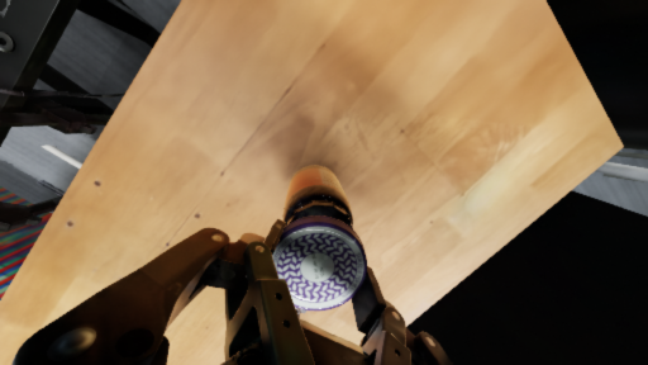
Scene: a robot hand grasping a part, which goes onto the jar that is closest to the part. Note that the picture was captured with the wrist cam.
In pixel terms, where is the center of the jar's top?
[319, 235]
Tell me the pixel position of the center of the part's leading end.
[317, 260]
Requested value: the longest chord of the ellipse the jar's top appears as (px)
68 px
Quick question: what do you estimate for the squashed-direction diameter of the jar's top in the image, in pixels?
58 px
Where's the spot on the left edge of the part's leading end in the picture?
[269, 264]
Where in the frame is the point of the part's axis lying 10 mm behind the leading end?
[317, 269]
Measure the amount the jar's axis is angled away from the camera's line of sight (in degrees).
32.8°
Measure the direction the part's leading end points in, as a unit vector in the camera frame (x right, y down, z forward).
[-0.03, -0.22, 0.98]
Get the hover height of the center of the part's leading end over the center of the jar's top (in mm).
36.3 mm
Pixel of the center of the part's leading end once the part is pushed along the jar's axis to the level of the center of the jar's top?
[315, 232]
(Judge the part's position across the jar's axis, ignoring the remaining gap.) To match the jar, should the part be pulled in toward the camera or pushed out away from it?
Pushed out
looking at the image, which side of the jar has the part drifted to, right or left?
left
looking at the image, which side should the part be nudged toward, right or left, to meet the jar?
right
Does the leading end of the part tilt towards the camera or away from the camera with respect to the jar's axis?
Away
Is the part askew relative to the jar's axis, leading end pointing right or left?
Right
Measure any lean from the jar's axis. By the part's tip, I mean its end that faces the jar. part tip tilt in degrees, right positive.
2.6
